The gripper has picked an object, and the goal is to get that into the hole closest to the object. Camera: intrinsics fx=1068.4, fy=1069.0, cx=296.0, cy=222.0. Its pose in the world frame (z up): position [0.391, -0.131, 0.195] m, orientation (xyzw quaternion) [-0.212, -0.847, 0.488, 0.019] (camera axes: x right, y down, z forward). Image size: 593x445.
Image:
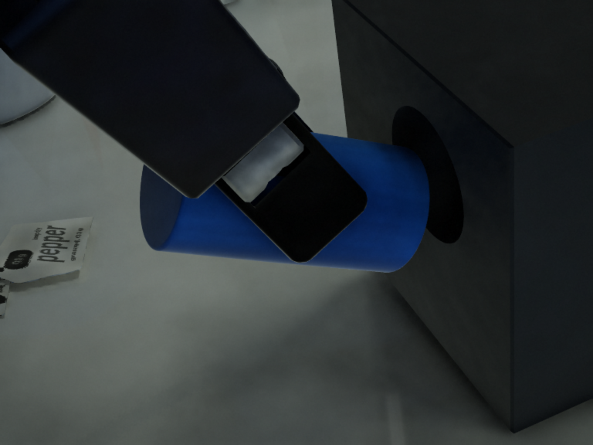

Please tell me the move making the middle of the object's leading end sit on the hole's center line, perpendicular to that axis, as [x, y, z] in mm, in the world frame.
[0.0, -0.8, 5.7]

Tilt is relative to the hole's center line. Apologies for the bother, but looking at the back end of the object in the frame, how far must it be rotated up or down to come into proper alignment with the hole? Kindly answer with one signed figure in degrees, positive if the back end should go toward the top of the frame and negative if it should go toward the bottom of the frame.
-24.1°

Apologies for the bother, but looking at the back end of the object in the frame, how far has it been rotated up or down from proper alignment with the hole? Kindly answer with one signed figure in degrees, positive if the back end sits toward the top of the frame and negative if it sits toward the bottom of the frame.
+24.1°

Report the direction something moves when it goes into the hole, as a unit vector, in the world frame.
[-1.00, 0.00, 0.00]

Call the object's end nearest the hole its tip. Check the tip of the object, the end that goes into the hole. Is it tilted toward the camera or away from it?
Away from it

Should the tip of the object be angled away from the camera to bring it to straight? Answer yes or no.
no

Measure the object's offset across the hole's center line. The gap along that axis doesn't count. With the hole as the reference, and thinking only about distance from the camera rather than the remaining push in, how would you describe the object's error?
Further from the camera than the target

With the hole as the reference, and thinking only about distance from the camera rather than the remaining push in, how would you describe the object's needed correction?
Closer to the camera

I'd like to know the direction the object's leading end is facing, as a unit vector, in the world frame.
[-0.88, 0.02, -0.47]

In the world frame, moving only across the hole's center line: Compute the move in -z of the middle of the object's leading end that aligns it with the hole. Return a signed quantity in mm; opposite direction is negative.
-6

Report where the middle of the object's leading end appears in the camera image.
[395, 209]

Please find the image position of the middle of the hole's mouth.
[426, 175]

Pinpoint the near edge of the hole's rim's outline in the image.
[453, 164]

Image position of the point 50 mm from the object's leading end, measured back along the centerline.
[205, 185]

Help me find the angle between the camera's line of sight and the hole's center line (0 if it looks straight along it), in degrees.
68.9°

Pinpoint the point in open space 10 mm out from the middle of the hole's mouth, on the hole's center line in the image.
[389, 189]

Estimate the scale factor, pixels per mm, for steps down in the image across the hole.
4.1

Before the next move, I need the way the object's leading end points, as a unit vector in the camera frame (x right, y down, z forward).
[0.89, 0.10, 0.44]

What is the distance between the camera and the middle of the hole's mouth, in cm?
26.4 cm

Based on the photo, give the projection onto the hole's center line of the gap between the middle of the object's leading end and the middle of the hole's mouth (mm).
10 mm

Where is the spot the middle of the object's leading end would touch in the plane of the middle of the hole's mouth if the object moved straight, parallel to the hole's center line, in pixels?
[430, 196]

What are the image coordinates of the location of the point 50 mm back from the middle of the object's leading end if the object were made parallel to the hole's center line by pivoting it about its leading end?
[205, 281]
